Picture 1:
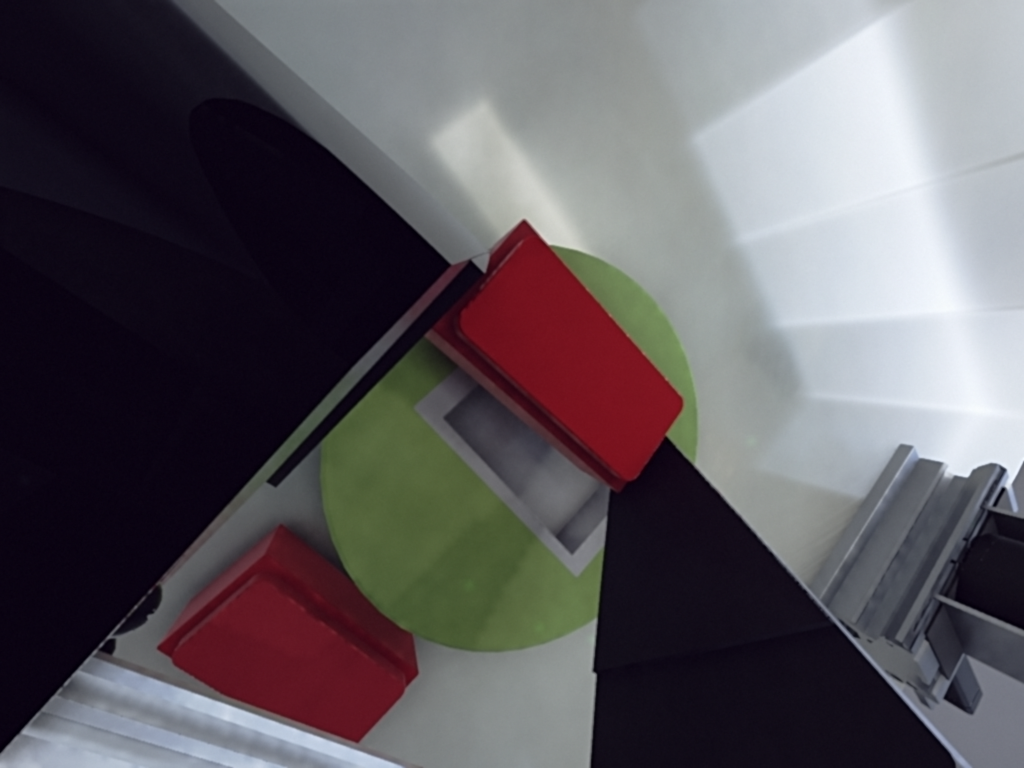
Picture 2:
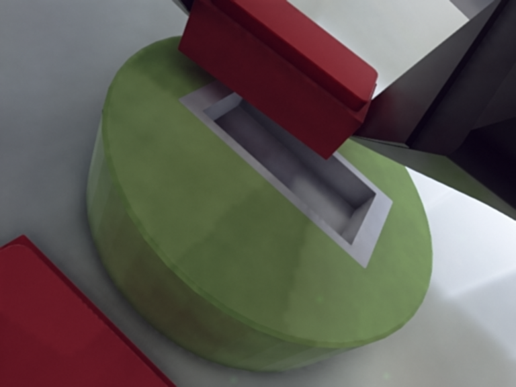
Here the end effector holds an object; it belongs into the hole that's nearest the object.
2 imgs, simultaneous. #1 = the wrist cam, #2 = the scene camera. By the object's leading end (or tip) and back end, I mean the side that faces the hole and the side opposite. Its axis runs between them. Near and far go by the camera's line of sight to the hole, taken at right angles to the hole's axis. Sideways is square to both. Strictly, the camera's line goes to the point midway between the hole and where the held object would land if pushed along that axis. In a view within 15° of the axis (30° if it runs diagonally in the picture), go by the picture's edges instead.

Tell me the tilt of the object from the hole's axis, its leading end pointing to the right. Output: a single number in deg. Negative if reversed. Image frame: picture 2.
+0.5
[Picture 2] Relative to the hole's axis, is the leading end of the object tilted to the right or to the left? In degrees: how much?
Right, 0.5°
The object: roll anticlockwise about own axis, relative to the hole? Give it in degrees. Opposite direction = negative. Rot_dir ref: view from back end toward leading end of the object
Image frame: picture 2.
+8.3
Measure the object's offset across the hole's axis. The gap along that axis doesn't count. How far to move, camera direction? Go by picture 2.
17.4 mm toward the camera.
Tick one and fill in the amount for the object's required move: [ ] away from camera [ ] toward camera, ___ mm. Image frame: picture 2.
Toward camera, 17.4 mm
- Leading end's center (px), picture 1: (541, 365)
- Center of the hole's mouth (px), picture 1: (549, 454)
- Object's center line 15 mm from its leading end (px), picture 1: (567, 367)
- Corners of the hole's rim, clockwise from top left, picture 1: (442, 417), (524, 340), (634, 483), (572, 556)
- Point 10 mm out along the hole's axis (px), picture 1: (566, 463)
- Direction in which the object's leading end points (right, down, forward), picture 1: [-0.36, -0.09, 0.93]
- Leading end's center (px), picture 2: (269, 87)
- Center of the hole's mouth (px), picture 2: (296, 155)
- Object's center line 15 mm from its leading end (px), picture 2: (290, 55)
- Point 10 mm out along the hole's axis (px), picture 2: (312, 137)
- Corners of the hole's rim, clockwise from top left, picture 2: (201, 110), (251, 82), (376, 193), (351, 245)
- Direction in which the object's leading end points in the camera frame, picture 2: [-0.45, 0.54, 0.71]
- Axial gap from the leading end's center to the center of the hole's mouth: 4.5 mm
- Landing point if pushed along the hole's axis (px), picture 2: (263, 96)
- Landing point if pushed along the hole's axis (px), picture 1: (534, 364)
